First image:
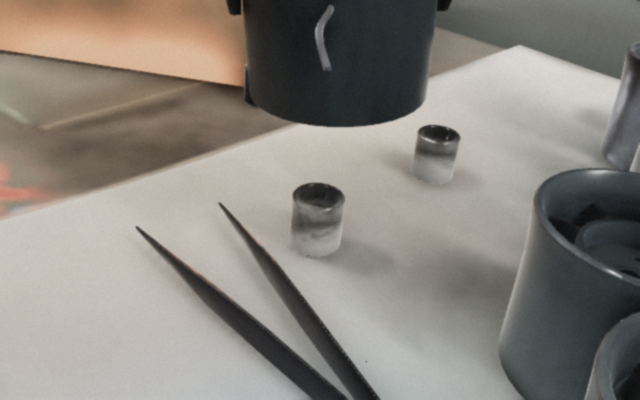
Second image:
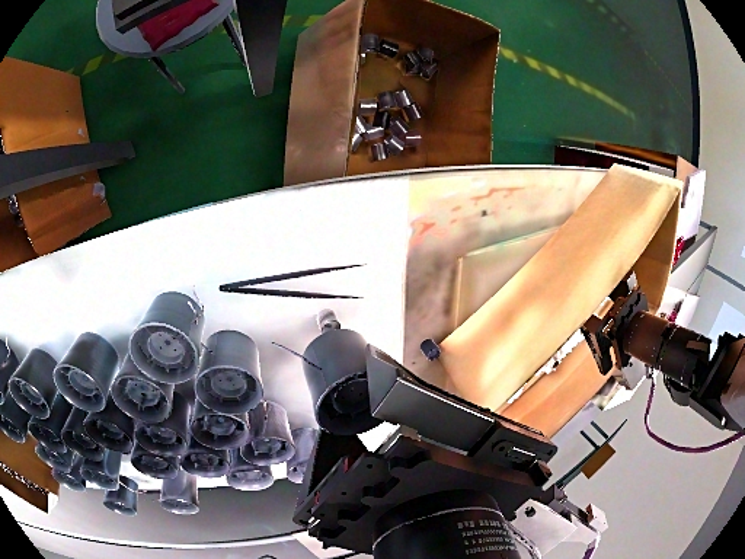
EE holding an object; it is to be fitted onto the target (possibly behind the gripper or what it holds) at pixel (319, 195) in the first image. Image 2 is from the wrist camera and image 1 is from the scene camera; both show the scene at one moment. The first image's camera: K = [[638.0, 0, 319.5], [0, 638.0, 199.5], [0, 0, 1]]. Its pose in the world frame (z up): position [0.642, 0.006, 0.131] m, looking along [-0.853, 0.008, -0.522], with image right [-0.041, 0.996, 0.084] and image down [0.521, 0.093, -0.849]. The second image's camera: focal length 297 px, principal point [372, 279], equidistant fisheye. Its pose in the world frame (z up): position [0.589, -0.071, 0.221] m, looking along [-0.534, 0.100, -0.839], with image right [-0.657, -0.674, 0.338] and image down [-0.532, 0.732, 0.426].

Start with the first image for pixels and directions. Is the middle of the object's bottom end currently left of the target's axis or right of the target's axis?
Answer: right
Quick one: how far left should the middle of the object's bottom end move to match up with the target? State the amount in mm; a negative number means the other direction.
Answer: 2.5
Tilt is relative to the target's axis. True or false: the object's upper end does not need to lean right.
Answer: false
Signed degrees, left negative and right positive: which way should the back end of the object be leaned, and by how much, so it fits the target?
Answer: +4°
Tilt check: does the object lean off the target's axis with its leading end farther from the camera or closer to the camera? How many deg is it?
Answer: farther, 1 degree
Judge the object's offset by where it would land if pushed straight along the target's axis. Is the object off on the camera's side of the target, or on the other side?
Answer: the camera's side
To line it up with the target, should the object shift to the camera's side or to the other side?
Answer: the other side
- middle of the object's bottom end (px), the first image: [337, 89]
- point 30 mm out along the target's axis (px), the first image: [327, 112]
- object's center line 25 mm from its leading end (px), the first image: [339, 4]
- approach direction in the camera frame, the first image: [-0.08, 0.85, 0.52]
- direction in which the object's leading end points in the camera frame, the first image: [-0.01, 0.85, 0.53]
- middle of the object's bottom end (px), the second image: [336, 359]
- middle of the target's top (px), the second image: [331, 329]
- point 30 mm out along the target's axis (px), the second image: [340, 351]
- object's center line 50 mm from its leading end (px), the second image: [360, 406]
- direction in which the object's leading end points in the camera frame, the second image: [-0.38, -0.36, 0.85]
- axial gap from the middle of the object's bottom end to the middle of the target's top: 39.9 mm
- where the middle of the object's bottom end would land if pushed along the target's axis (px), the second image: [324, 328]
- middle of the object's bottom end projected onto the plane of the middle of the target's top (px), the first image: [325, 203]
